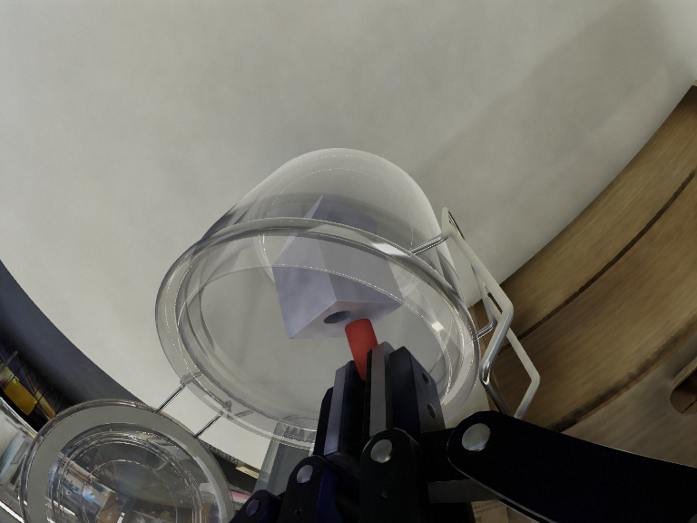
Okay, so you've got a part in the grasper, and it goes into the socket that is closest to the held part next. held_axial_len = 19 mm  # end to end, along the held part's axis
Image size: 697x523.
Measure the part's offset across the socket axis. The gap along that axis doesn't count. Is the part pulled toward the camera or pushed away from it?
pushed

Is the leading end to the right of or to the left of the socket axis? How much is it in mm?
right, 5.4 mm

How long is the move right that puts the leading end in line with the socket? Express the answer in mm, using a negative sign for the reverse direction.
-5.4

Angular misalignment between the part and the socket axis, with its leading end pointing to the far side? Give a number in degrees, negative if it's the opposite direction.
0
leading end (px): x=356, y=323
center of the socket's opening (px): x=338, y=317
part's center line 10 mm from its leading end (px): x=366, y=350
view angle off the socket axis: 71°
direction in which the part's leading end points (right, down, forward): [-0.30, -0.83, 0.48]
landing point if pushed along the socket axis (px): x=354, y=316
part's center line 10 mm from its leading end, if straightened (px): x=366, y=350
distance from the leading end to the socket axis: 7.3 mm
